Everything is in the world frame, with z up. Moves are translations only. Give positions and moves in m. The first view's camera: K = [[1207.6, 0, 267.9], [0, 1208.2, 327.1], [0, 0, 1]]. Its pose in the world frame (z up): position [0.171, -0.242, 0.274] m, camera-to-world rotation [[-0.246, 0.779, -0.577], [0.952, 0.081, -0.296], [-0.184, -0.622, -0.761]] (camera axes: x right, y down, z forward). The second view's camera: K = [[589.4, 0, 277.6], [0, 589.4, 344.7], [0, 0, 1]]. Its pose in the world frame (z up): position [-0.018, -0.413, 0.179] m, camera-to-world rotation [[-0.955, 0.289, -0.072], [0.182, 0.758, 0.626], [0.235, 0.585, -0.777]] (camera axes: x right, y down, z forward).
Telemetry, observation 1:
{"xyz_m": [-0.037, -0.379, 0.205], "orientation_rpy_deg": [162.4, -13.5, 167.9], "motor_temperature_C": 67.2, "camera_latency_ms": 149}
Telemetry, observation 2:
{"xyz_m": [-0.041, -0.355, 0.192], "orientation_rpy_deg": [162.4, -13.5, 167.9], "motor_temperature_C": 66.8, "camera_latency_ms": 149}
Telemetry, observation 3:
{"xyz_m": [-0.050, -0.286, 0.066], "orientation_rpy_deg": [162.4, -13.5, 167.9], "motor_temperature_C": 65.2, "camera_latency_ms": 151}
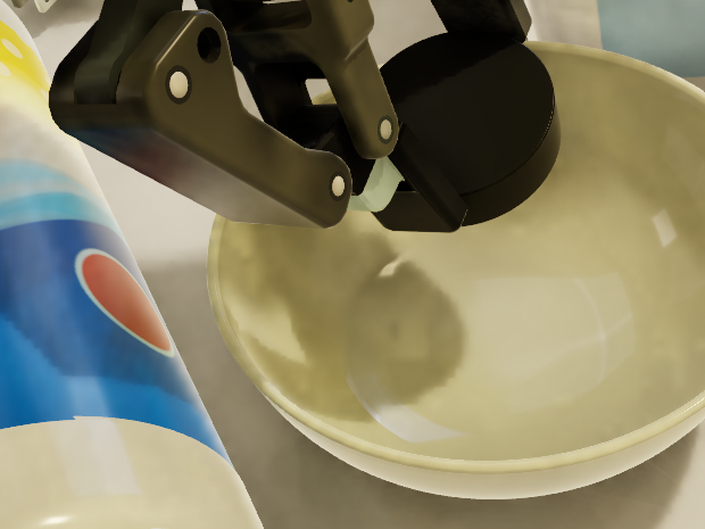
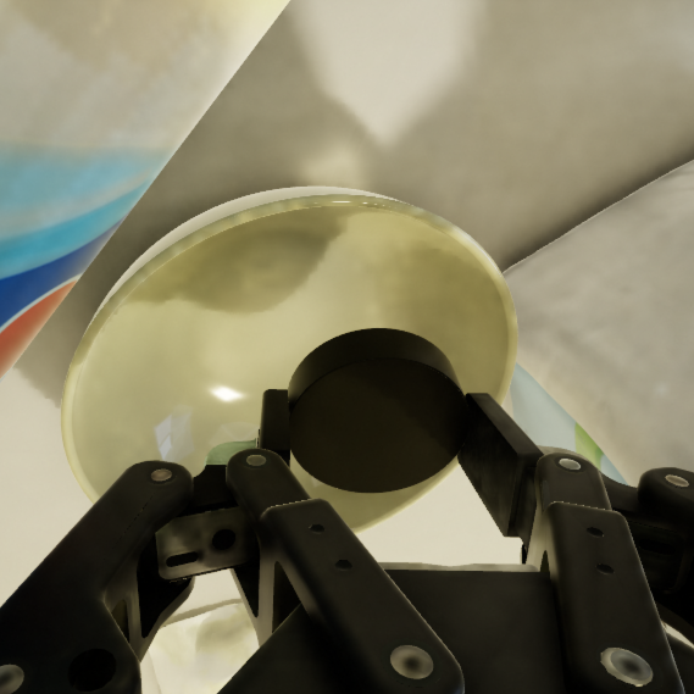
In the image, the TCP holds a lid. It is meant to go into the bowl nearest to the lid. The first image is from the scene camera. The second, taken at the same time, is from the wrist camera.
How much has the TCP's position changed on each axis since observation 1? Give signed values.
[-0.013, 0.093, -0.139]
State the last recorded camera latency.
151 ms
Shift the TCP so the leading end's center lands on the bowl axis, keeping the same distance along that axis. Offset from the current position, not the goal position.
[0.019, 0.008, 0.000]
